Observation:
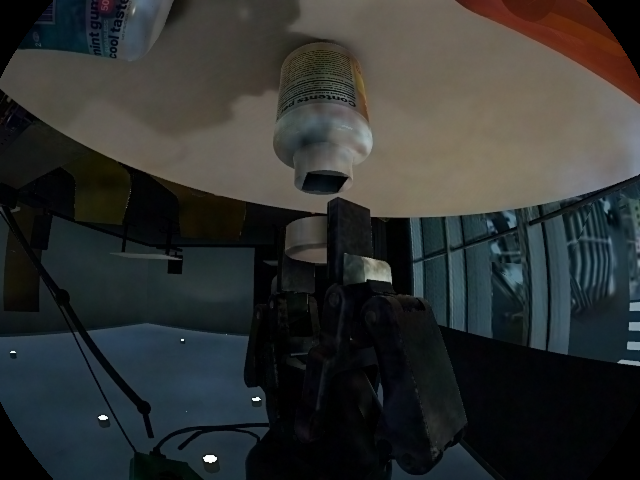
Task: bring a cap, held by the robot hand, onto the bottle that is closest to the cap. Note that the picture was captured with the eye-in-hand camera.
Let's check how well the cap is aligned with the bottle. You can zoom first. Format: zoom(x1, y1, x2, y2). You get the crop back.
zoom(260, 160, 380, 280)
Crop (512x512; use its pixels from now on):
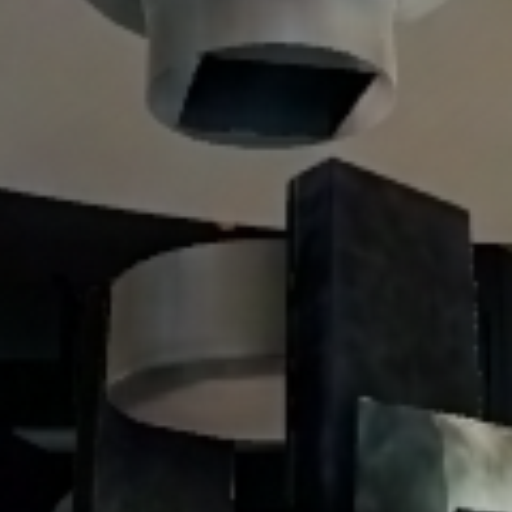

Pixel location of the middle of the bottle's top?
(271, 101)

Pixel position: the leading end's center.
(271, 304)

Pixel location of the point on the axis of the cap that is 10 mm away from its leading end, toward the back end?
(270, 382)

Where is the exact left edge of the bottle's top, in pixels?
(144, 104)

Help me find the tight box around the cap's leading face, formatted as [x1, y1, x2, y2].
[111, 240, 432, 352]

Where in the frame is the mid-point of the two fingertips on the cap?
(257, 242)

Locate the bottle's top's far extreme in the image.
(272, 149)

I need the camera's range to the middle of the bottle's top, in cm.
13.0 cm

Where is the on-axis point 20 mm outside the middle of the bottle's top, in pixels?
(274, 257)

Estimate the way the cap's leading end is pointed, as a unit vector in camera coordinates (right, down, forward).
[0.02, -0.95, 0.31]

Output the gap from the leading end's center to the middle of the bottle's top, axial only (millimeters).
23.8

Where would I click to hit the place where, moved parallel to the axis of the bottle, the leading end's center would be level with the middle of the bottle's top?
(269, 125)

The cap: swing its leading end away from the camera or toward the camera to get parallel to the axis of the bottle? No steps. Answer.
Toward

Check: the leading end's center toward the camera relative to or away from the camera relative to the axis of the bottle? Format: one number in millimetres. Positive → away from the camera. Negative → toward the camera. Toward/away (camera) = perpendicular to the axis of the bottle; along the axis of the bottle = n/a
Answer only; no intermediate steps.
7.3

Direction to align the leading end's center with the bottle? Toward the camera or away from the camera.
Toward

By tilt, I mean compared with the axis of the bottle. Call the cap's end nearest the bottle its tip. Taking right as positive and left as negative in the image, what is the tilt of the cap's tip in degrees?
2°
